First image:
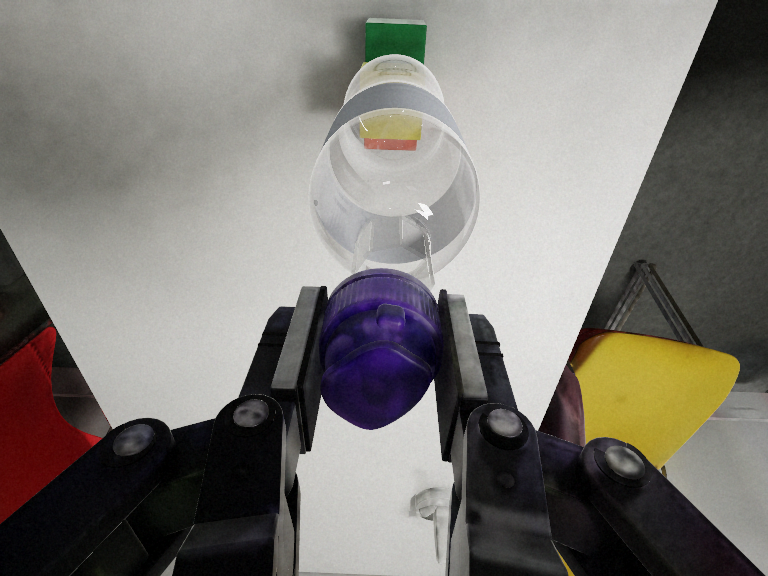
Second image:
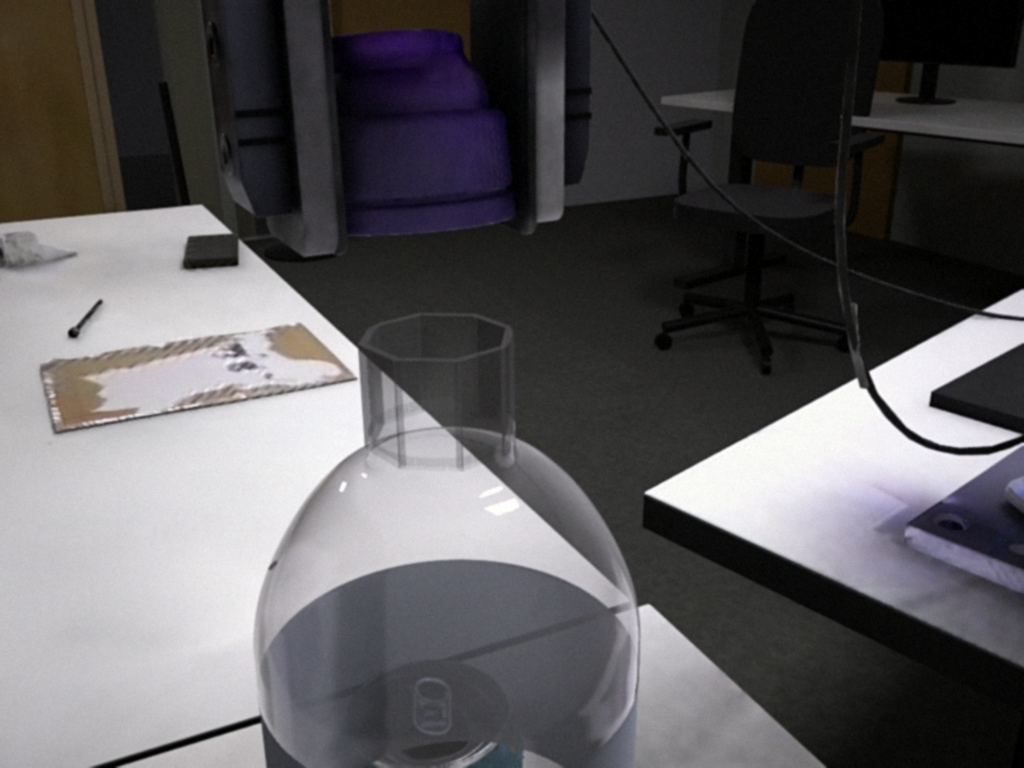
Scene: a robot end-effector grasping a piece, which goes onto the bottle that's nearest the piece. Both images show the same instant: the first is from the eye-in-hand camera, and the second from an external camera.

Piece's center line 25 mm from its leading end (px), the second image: (400, 59)
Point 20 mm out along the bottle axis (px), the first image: (393, 320)
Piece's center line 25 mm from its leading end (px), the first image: (379, 380)
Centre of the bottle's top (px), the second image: (436, 335)
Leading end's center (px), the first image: (381, 319)
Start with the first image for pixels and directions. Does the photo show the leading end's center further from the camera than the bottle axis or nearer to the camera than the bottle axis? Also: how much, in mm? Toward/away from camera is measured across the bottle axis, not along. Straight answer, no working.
0 mm
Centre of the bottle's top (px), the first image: (393, 279)
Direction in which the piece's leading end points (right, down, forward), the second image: [0.07, 0.96, 0.26]
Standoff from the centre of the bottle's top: 19 mm
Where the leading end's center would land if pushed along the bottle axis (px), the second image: (420, 338)
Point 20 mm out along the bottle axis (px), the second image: (432, 217)
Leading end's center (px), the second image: (415, 223)
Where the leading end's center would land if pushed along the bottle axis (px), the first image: (383, 279)
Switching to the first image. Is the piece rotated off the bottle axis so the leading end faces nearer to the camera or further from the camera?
Further
